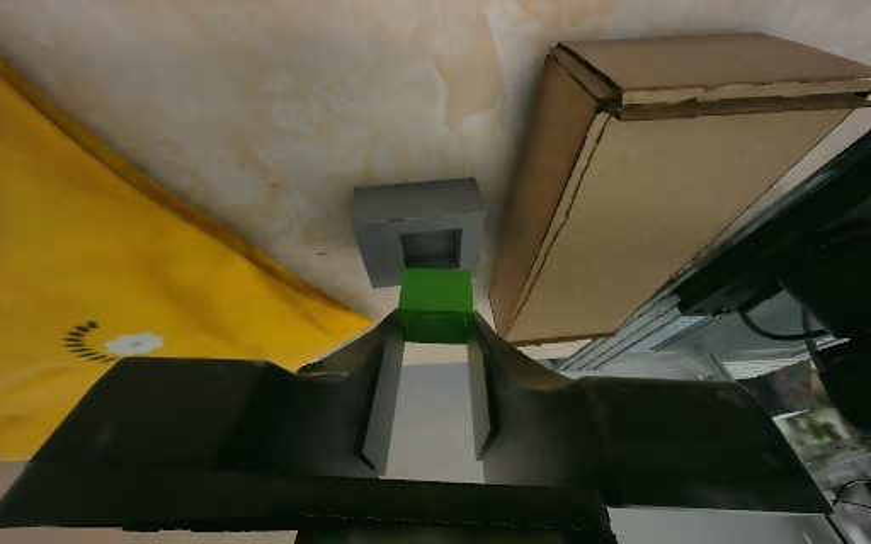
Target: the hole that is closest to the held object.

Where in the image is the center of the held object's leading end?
[436, 288]

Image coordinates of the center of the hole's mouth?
[431, 253]

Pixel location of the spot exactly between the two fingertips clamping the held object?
[435, 307]

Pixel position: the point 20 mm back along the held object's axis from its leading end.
[435, 324]

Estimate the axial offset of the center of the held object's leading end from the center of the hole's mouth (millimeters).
26.6 mm

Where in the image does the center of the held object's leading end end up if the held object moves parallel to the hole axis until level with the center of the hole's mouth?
[431, 249]

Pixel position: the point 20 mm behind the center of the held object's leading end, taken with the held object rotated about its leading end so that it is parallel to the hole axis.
[441, 324]

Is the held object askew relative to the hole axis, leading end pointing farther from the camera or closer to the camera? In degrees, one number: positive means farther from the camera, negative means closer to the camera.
+1

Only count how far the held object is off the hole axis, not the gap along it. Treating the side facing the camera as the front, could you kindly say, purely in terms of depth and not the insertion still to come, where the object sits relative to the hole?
In front of it

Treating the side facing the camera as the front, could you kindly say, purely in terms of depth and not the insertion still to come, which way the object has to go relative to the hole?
Toward the back

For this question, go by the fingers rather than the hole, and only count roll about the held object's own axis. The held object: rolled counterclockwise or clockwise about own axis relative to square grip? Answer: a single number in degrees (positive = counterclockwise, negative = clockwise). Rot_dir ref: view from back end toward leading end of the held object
-2

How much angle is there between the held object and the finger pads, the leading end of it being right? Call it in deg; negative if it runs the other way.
0

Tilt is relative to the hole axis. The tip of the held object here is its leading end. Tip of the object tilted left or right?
Right

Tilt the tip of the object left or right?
Left
